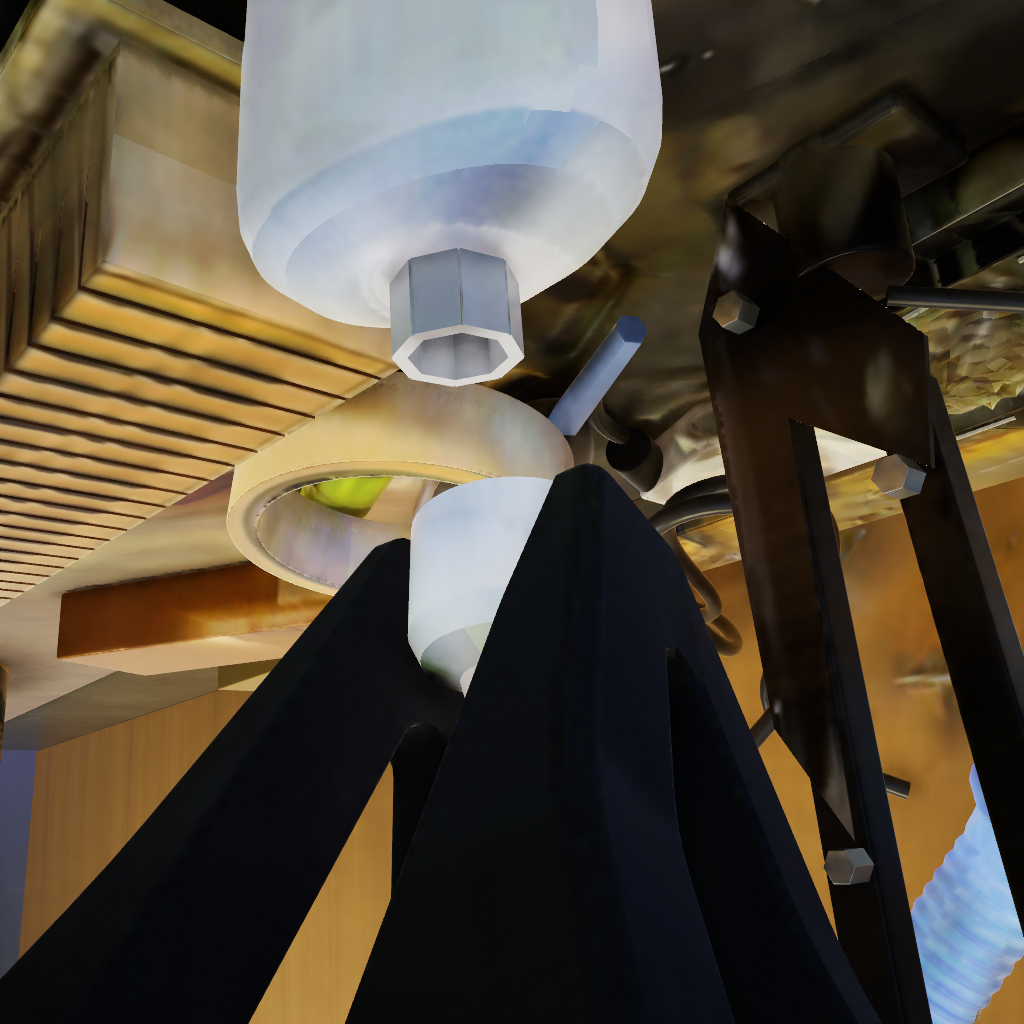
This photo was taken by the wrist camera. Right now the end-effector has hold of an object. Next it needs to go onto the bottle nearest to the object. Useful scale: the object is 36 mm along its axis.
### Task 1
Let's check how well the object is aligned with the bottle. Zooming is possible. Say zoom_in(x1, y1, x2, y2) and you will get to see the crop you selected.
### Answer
zoom_in(230, 180, 800, 750)
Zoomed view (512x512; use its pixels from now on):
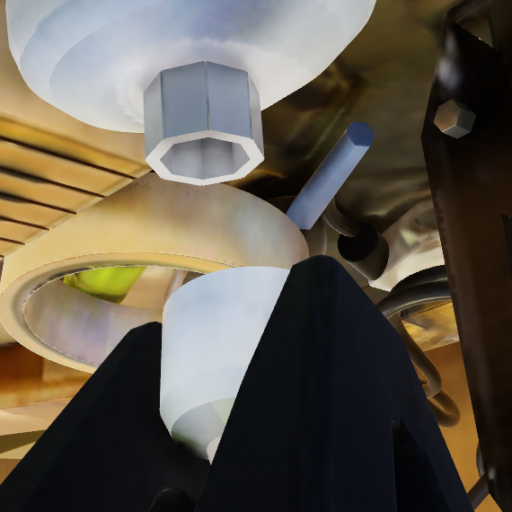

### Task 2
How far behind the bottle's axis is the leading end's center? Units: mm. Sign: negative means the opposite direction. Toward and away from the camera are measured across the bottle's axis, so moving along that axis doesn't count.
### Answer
-5.3

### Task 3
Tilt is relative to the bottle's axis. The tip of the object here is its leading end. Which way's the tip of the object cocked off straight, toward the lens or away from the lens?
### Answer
Away

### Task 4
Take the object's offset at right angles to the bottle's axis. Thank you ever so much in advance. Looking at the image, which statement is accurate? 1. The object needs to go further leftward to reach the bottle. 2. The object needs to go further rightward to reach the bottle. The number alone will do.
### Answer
1

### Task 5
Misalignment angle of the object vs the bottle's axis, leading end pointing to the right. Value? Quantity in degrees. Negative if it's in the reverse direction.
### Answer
2

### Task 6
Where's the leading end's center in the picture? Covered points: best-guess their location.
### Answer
(252, 317)

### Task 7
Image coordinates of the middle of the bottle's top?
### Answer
(204, 159)

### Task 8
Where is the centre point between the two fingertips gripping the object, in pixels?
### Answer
(264, 330)

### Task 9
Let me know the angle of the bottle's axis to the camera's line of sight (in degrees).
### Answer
63°

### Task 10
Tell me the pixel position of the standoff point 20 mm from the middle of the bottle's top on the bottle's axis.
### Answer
(214, 344)

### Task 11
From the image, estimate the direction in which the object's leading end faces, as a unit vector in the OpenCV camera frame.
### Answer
[-0.03, -0.84, 0.54]

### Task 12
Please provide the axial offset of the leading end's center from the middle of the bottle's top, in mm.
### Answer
19.0 mm

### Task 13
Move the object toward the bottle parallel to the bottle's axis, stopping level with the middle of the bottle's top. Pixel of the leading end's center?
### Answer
(240, 132)
